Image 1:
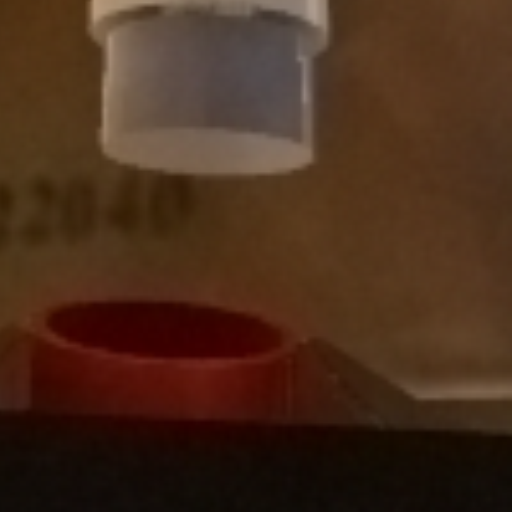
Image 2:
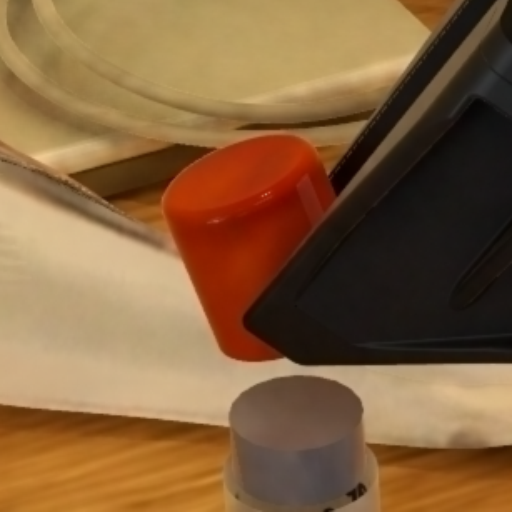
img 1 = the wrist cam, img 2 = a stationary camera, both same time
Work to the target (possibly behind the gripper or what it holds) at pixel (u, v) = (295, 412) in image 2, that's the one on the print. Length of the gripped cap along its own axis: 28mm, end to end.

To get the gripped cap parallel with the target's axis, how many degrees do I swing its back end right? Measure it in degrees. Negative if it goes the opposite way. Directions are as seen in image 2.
+17.0
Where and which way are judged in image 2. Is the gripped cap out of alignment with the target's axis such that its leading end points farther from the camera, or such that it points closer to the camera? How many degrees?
6.4 degrees closer
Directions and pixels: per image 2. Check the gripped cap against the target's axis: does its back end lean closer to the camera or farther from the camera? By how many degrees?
6.4 degrees farther
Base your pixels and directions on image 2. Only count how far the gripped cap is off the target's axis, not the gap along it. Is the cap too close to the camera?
No.
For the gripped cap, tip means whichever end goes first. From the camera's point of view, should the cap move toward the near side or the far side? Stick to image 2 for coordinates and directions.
Toward the near side.
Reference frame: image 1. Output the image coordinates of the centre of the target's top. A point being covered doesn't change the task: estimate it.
(207, 153)
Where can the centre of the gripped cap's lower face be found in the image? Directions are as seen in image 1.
(165, 328)
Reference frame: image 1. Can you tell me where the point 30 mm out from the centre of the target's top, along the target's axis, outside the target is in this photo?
(198, 503)
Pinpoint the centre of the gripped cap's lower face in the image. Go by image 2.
(296, 317)
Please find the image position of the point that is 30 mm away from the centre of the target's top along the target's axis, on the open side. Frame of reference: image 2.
(286, 254)
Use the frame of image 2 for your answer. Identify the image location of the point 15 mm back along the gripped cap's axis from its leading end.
(264, 238)
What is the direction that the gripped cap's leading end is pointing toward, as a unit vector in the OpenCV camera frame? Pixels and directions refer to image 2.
[0.36, 0.86, 0.36]
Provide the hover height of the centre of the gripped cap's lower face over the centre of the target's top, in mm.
16.0
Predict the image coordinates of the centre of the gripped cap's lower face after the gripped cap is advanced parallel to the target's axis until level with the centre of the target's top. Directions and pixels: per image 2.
(301, 399)
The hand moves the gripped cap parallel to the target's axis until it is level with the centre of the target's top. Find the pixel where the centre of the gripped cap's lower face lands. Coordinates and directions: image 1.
(172, 151)
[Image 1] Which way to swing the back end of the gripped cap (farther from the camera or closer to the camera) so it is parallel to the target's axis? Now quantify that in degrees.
18.1 degrees closer
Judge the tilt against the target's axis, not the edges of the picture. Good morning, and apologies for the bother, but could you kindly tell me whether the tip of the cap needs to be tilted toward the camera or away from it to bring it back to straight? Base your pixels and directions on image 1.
Away
